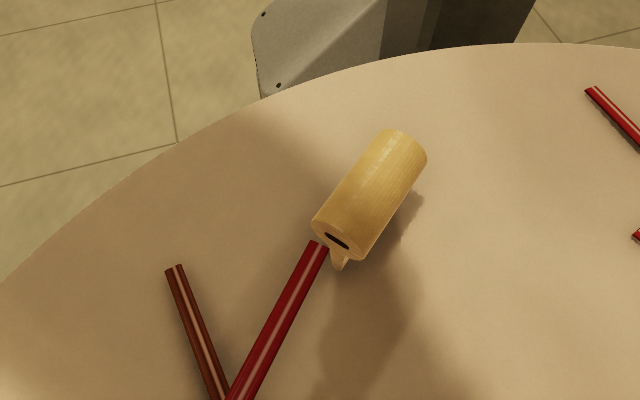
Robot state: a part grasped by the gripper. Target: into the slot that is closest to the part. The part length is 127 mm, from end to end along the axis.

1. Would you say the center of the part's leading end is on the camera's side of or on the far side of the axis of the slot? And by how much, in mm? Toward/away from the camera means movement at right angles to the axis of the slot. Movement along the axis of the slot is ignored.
2.0 mm to the camera's side
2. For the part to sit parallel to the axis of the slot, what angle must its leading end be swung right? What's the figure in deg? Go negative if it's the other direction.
+8
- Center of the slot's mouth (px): (336, 240)
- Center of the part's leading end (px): (319, 244)
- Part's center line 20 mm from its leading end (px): (285, 311)
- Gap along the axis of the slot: 4.3 mm
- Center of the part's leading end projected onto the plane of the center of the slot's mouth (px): (328, 232)
